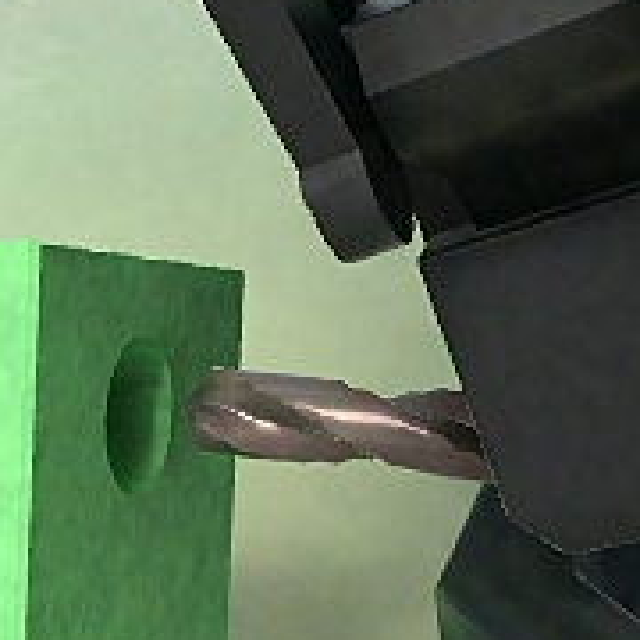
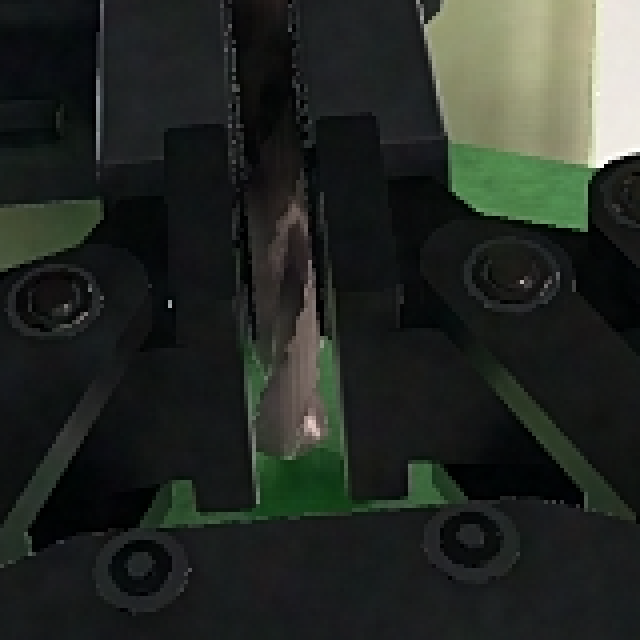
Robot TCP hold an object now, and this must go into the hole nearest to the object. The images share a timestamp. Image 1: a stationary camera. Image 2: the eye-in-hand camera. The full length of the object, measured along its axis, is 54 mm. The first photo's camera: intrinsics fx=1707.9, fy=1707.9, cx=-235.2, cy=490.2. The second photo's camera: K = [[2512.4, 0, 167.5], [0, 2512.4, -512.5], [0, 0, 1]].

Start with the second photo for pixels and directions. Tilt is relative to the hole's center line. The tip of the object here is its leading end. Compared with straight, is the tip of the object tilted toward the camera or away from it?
The tip is tilted 4° toward the camera.

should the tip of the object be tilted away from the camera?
yes

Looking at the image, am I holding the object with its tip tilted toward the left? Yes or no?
No

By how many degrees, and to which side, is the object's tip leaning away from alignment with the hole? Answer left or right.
6 degrees, right

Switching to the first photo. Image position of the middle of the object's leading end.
(180, 410)

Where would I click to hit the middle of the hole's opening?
(139, 415)

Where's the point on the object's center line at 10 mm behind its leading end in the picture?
(339, 423)

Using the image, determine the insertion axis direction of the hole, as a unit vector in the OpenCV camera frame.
[-0.81, -0.07, 0.59]

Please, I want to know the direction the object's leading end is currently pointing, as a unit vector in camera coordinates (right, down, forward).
[-0.87, -0.11, 0.48]

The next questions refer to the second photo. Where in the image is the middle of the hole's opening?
(301, 488)

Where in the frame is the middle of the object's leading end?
(292, 459)

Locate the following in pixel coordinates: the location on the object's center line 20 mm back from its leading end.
(274, 194)

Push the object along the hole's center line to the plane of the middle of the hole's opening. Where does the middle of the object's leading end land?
(291, 490)

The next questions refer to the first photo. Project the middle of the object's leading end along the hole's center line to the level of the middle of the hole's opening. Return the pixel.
(144, 408)
